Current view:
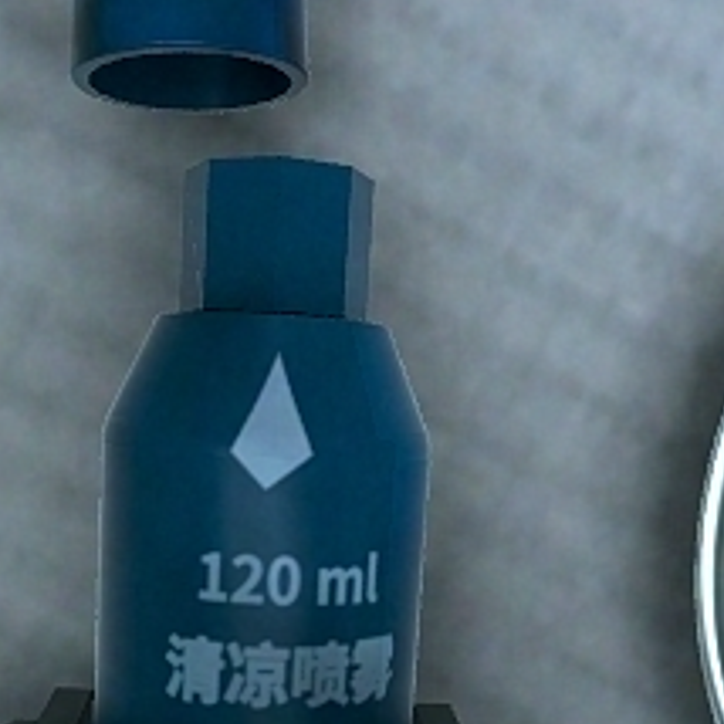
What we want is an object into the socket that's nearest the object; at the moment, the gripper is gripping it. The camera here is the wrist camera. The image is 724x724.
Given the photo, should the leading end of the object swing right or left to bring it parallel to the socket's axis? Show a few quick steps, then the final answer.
Leading end at (279, 175)
50 mm back along its center line: (260, 571)
If it were straight, that would be at (280, 572)
The difference has a component of 20.4 px left
At about 7.63 px/mm, that's 20.4 / 7.63 = 2.7 mm
Its tail end leans asin(2.7 / 50) = 3° that way, so its leading end points right
=> left
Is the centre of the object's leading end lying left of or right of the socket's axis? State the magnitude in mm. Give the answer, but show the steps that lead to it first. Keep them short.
Leading end at (279, 175), socket at (190, 83)
Gap along the axis ≈ 11.0 mm
Pushed straight in, it lands at (279, 83)
Its miss has a component of 88.8 px right
Scale that way ≈ 8.13 px/mm
Offset = 88.8 / 8.13 = 10.9 mm
=> 10.9 mm right
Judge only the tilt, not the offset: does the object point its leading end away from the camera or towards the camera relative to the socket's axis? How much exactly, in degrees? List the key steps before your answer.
If it were straight, the object would be seen about 79° from end-on
It's seen about 79° from end-on
Its tail end leans 79 - 79 = 0°
=> 0 deg
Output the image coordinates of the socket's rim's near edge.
(185, 51)
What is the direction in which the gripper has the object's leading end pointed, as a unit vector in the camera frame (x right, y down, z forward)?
[0.05, -0.99, -0.14]
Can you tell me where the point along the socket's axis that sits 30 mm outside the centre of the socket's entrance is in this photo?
(193, 331)
